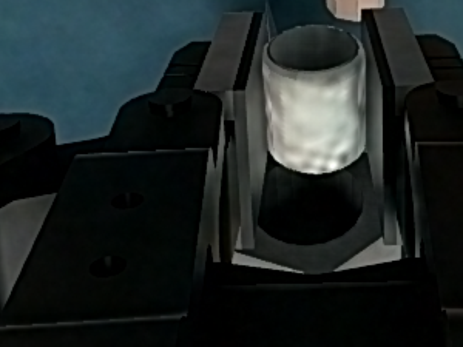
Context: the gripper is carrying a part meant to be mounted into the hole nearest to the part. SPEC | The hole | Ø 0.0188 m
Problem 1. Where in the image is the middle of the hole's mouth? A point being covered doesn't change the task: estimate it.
(307, 199)
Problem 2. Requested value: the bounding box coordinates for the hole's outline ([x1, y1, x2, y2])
[250, 159, 363, 245]
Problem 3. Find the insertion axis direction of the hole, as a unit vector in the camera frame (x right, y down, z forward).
[0.04, 0.86, 0.51]
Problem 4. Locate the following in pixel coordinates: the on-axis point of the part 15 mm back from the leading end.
(313, 70)
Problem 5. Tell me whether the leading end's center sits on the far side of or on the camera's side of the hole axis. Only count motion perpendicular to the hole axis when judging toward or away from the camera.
far side
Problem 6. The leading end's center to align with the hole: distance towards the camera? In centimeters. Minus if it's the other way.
0.46
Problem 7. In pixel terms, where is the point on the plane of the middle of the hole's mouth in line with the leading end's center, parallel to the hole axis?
(318, 178)
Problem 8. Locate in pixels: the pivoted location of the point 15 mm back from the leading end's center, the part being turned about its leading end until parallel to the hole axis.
(313, 75)
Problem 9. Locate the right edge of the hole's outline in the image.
(363, 197)
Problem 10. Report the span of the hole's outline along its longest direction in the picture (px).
113 px
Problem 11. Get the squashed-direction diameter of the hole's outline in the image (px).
85 px
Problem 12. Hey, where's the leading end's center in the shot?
(316, 146)
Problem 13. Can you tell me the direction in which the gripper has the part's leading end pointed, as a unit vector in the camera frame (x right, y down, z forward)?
[0.04, 0.90, 0.43]
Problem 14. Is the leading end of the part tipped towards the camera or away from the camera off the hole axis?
towards
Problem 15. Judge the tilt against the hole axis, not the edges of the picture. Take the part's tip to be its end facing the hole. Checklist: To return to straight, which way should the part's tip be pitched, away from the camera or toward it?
The tip should be pitched 5° away from the camera.
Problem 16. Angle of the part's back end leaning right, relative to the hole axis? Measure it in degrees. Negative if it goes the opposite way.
0
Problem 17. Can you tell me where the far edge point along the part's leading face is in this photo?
(314, 116)
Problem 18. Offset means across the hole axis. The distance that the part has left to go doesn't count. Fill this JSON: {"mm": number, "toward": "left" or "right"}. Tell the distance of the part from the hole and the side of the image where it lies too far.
{"mm": 2.1, "toward": "right"}
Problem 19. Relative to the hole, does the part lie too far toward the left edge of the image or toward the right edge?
It lies too far toward the right edge.
